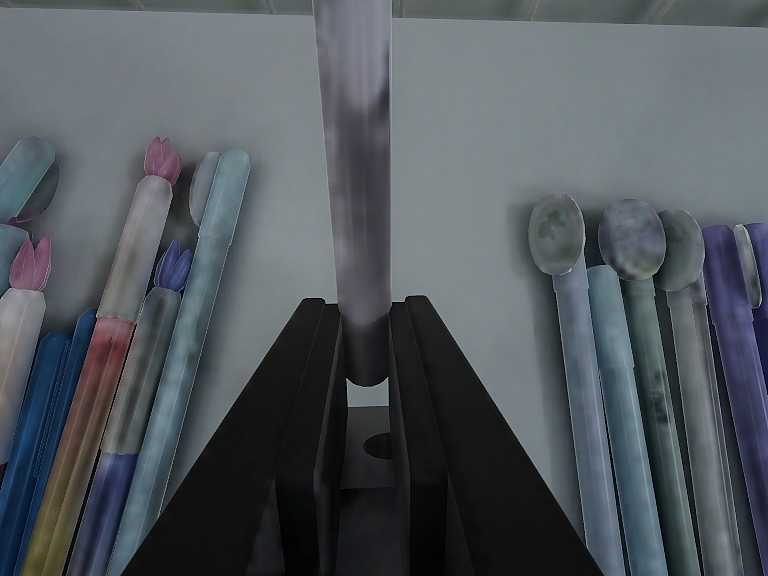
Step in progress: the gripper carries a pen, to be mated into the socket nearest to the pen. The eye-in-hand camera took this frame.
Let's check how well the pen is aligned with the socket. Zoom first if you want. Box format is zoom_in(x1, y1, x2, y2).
zoom_in(200, 150, 550, 500)
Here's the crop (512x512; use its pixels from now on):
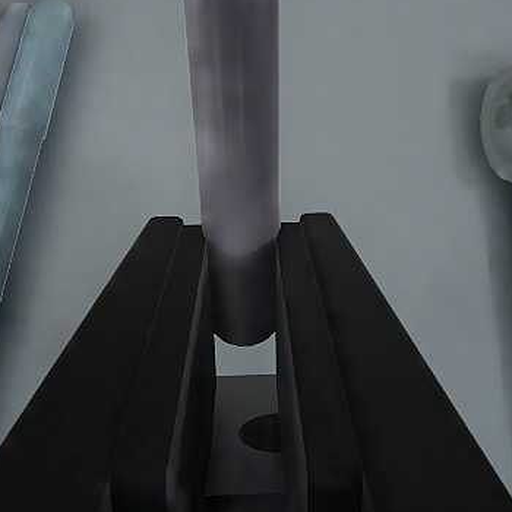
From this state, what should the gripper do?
Swing the pen's back end 25 degrees to the far side, pivoting on its leading end. Shift the pen 4.1 mm right and 7.3 mm to the near side. Then slide it straight in.
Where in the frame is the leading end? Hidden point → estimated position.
[245, 327]
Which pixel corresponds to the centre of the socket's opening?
[282, 431]
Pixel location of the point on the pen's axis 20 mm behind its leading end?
[239, 186]
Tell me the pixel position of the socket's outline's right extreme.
[326, 430]
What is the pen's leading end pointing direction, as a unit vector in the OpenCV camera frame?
[0.01, 0.88, 0.48]
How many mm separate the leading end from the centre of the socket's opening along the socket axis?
10.3 mm
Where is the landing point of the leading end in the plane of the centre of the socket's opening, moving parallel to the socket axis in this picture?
[247, 406]
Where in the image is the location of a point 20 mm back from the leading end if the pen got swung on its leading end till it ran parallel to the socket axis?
[240, 168]
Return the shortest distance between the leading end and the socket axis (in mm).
8.4
